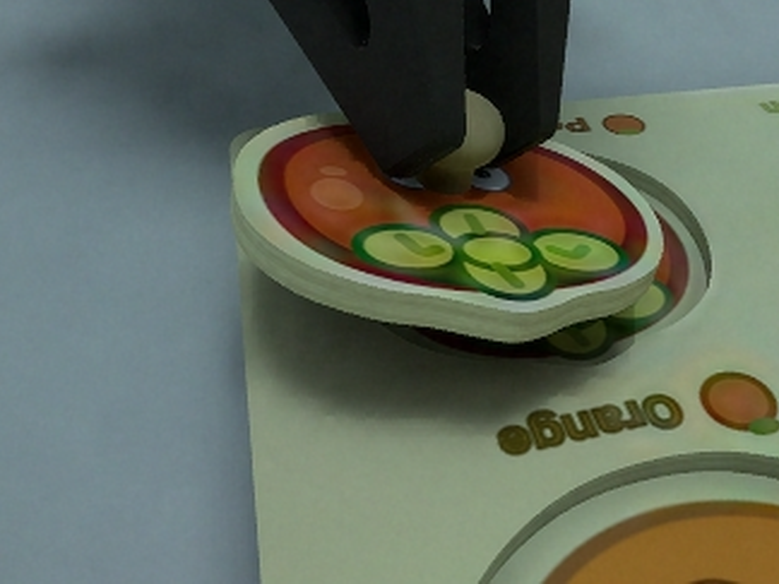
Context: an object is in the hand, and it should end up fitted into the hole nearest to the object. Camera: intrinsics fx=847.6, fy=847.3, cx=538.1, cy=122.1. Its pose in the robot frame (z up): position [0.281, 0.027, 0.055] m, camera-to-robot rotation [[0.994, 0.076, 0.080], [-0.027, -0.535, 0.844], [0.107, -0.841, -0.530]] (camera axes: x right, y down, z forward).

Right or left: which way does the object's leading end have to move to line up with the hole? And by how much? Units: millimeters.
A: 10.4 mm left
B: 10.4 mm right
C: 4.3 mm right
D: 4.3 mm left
B

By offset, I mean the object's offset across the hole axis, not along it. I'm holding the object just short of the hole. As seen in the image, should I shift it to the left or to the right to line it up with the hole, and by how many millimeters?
To the right, 10.4 mm

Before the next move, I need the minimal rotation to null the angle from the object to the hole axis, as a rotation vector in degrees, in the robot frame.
[10, -8, 0]

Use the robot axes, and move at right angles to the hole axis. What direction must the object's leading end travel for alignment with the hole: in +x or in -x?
+x

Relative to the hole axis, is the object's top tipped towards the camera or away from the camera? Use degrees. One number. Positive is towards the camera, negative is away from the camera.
-10

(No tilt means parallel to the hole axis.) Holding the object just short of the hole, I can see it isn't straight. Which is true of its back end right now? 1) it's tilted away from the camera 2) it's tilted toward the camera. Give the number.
1

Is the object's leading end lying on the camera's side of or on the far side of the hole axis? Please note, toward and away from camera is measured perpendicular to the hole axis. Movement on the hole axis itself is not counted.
camera's side

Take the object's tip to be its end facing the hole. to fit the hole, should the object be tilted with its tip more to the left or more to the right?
right

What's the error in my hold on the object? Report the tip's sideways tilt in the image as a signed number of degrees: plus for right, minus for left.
-8°

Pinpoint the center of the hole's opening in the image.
[530, 237]

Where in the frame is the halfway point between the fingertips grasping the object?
[473, 159]

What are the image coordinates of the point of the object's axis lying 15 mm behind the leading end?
[481, 109]

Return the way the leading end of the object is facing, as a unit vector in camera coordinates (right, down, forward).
[-0.24, 0.90, 0.36]

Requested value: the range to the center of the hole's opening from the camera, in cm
12.7 cm

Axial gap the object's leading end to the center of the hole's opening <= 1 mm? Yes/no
no

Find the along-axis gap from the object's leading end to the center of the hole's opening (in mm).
13.9 mm

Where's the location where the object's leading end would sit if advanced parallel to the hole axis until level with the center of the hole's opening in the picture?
[449, 299]

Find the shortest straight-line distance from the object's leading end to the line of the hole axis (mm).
17.7 mm
